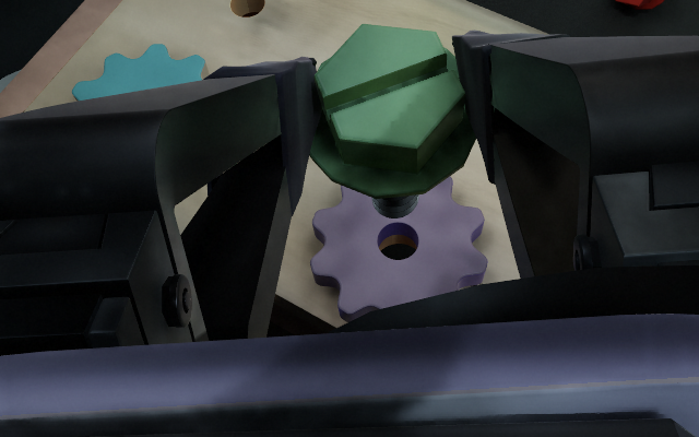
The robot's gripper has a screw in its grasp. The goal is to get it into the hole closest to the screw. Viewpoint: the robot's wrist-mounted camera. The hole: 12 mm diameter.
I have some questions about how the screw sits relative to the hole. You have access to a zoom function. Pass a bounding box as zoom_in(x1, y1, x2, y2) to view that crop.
zoom_in(280, 60, 580, 360)
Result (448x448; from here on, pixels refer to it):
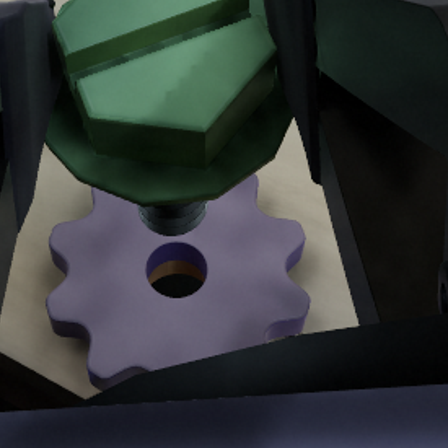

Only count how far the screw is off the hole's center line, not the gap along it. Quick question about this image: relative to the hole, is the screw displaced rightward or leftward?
It's displaced leftward.

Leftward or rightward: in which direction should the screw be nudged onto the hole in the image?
Rightward

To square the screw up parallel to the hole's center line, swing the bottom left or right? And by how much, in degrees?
Left, 1 degree

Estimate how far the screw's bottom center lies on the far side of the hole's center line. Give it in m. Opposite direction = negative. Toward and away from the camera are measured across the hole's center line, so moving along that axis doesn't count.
-0.004

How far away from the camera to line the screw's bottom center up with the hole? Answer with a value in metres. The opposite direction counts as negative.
0.004

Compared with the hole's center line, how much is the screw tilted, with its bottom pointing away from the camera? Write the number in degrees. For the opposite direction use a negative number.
6

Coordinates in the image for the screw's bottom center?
(169, 206)

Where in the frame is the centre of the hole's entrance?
(176, 269)

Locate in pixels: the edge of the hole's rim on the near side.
(176, 297)

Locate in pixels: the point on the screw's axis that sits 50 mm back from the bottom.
(160, 65)

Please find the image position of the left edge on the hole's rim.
(145, 269)

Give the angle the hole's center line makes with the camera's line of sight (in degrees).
24 degrees

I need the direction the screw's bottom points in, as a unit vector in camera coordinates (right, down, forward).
[0.08, 0.33, 0.94]

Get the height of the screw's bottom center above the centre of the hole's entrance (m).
0.035 m

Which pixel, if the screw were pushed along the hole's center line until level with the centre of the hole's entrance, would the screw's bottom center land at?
(170, 288)
